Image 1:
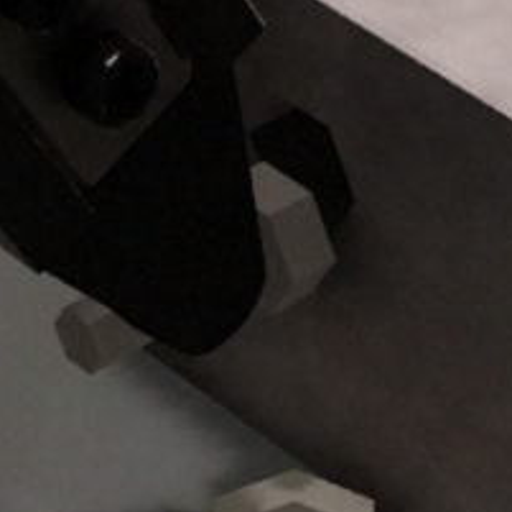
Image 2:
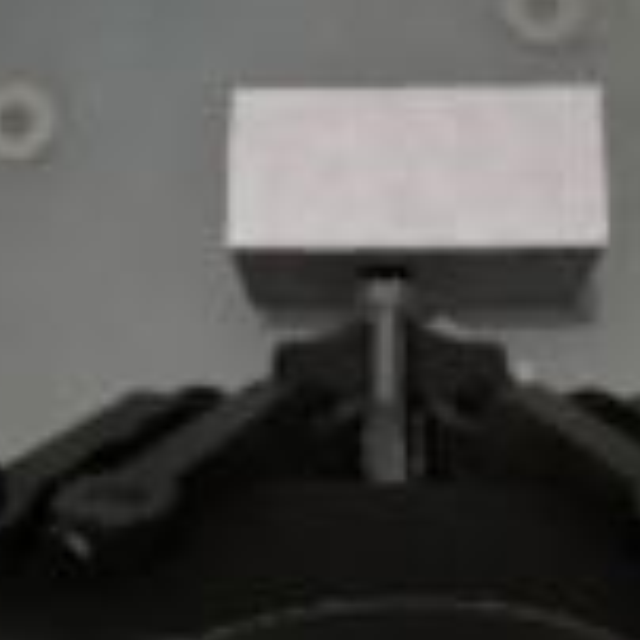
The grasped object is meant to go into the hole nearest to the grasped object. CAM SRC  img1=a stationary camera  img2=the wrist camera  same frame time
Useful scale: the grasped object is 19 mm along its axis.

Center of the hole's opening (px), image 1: (301, 166)
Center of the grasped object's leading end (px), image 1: (288, 227)
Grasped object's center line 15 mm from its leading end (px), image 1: (123, 316)
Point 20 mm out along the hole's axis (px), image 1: (78, 286)
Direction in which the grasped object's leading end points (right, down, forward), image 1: [0.72, -0.43, 0.55]
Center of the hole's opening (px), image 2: (386, 272)
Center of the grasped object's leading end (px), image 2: (386, 286)
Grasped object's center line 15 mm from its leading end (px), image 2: (385, 376)
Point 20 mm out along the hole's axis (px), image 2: (386, 394)
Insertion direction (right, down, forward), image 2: [0.02, -0.90, 0.44]
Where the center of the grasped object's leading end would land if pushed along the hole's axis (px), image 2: (386, 279)
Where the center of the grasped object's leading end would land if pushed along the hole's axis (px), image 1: (301, 219)
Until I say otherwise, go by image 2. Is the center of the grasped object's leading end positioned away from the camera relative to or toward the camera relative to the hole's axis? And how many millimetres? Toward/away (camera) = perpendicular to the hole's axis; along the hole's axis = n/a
Away, 4.6 mm
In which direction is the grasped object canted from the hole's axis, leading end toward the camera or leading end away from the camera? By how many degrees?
0°
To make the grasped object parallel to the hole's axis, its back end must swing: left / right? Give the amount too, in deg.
0°
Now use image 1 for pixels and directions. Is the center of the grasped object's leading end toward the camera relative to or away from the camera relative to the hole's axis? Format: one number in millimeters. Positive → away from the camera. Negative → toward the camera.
3.3
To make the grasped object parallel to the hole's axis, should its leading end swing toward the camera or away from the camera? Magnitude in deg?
0°
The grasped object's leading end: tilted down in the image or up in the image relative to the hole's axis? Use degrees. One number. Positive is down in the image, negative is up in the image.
0
